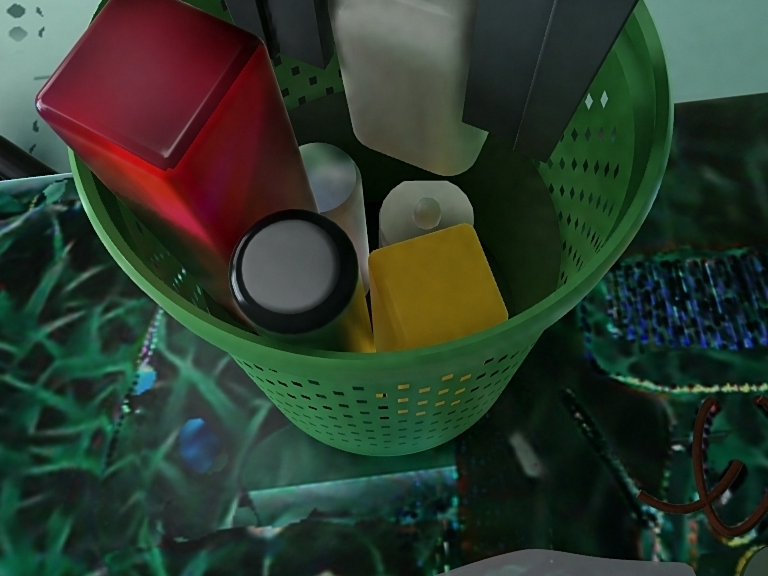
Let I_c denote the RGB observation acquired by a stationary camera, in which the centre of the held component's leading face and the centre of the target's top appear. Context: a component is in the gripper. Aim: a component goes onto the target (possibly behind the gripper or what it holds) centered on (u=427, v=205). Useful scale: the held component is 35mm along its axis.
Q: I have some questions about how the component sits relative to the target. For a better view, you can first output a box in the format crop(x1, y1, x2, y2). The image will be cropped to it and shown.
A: crop(260, 0, 650, 390)
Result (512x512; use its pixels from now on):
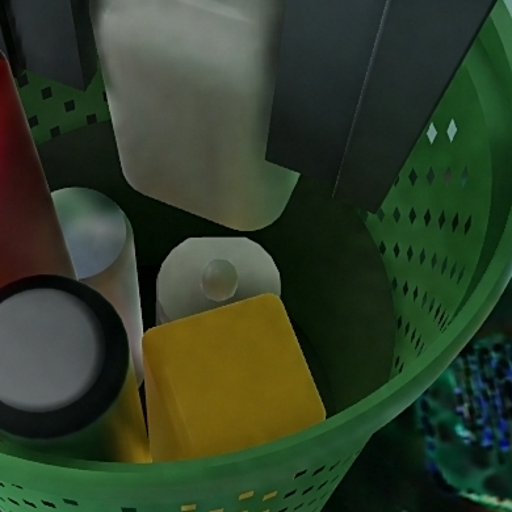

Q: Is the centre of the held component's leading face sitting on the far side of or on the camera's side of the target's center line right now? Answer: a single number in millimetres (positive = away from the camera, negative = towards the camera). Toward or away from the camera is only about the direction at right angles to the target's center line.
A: -1

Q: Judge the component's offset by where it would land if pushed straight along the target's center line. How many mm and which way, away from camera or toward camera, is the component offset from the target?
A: 1 mm toward the camera.

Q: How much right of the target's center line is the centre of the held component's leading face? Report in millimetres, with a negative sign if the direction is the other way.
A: -1

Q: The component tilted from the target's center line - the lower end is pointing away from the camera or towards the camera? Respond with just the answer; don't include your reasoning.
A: Away

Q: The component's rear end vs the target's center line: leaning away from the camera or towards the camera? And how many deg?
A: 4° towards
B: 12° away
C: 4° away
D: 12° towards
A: A

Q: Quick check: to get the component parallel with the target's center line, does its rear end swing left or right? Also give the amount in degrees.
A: Right, 2°
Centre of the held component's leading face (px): [219, 144]
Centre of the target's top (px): [220, 269]
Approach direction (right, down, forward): [0.02, 0.35, 0.94]
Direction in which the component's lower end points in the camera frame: [0.06, 0.28, 0.96]
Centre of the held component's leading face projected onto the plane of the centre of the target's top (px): [212, 276]
